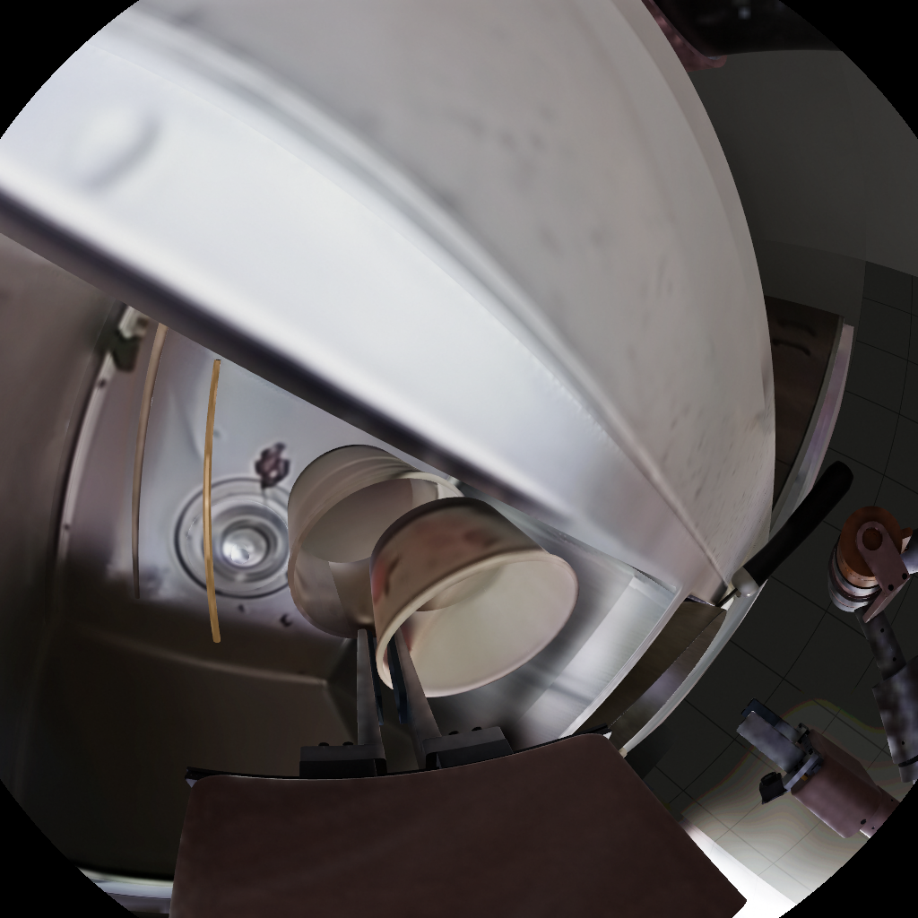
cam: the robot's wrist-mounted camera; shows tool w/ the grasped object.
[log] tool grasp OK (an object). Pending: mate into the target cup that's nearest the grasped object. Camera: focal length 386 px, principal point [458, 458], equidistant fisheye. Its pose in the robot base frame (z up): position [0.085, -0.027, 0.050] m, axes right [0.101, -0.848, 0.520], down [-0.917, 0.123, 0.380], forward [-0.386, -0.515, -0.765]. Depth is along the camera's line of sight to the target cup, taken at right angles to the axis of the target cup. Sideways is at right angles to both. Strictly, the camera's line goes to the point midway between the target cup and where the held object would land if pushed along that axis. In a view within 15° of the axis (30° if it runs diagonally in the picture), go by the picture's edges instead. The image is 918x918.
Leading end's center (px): [441, 557]
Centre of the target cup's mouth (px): [390, 566]
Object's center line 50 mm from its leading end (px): [473, 617]
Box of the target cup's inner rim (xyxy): [294, 478, 472, 635]
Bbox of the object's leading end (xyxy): [369, 496, 506, 606]
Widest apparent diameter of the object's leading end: 145 px
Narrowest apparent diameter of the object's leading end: 99 px
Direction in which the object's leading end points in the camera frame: [-0.38, -0.46, 0.80]
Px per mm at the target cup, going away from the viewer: 1.1
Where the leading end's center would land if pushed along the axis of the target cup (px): [431, 546]
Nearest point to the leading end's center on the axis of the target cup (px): [399, 579]

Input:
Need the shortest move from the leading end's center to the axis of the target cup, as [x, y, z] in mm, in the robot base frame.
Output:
[-8.0, 28.5, 0.0]

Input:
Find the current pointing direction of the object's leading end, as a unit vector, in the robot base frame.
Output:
[0.08, -0.15, -0.99]

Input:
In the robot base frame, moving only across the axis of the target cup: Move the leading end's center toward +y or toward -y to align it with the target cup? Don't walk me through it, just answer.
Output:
+y

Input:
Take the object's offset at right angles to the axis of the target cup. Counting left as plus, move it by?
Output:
28.7 mm

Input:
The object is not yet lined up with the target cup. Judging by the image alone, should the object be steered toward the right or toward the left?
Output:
Toward the left
